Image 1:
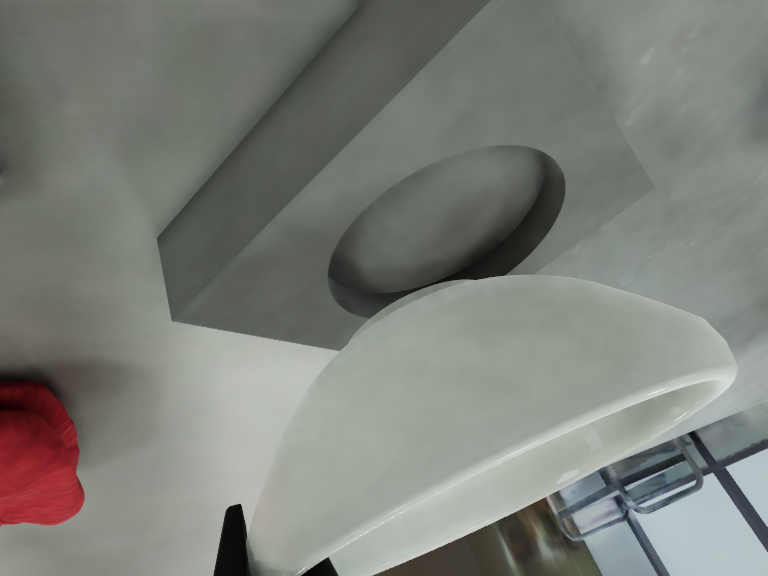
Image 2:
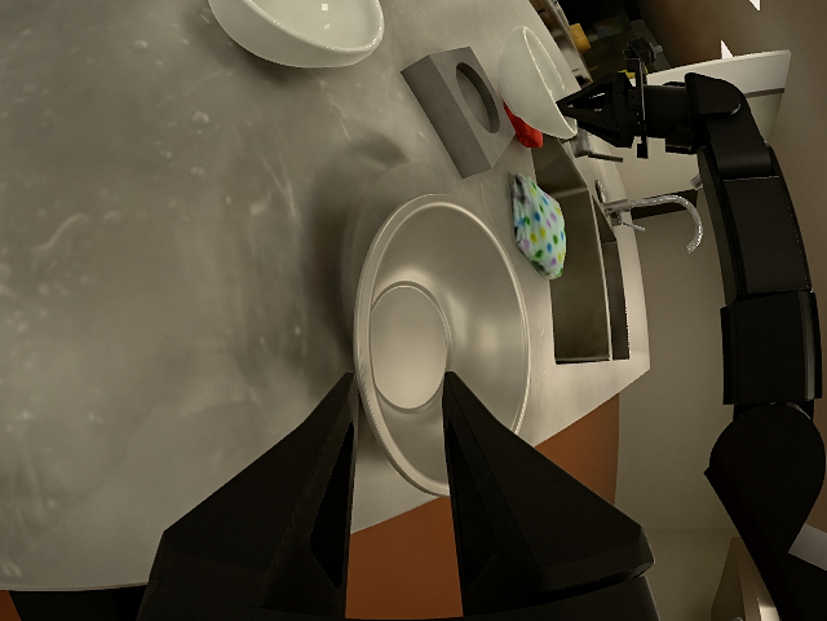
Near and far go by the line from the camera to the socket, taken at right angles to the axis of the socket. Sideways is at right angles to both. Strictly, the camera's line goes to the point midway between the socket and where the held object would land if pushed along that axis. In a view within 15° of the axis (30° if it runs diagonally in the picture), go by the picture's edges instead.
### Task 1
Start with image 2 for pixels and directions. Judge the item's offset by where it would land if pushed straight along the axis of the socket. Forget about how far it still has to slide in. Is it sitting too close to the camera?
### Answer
No
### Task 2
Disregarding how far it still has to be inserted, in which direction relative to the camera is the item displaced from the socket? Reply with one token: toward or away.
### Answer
away
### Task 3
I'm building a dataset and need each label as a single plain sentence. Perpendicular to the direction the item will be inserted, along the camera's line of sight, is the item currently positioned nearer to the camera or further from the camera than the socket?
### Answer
It is positioned further from the camera.
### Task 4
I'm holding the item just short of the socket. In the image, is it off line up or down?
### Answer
down
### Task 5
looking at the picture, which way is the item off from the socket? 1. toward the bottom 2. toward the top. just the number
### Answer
1
